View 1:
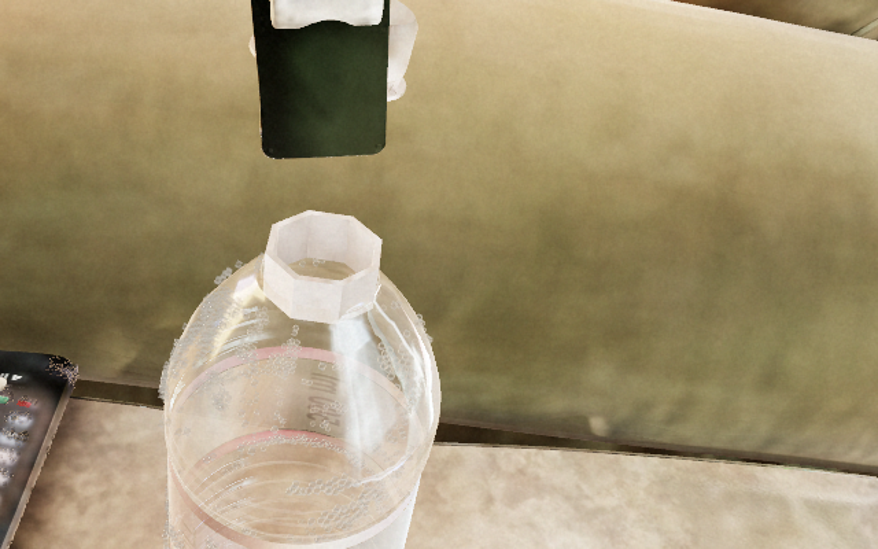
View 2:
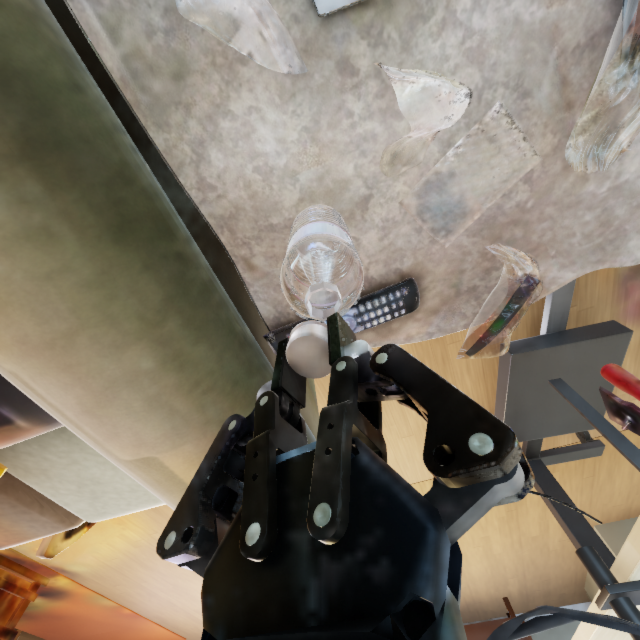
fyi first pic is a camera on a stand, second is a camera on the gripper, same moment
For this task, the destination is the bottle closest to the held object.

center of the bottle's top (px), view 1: (325, 246)
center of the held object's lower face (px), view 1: (327, 67)
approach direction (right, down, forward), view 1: [-0.16, 0.76, 0.63]
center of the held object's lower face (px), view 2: (314, 344)
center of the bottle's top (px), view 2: (323, 304)
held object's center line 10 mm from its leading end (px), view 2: (311, 353)
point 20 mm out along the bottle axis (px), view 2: (325, 320)
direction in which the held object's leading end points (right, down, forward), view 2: [0.19, -0.43, 0.88]
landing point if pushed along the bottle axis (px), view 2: (314, 313)
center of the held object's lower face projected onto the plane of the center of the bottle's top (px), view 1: (313, 219)
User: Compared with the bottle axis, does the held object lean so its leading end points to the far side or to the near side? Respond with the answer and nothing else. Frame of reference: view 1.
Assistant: near side
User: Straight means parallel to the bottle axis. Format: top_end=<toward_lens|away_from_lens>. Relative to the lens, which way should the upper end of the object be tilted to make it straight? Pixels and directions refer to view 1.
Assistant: top_end=toward_lens
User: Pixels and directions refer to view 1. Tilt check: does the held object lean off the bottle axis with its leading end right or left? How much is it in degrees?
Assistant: 9 degrees left
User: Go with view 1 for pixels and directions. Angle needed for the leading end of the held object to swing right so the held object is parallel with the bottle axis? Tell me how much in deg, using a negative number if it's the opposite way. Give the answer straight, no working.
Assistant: 9
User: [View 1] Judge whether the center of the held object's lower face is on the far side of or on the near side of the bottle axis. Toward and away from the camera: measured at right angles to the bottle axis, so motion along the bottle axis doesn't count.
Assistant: far side
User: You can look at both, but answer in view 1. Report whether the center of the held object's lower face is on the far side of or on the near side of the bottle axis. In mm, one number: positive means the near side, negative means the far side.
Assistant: -8.6
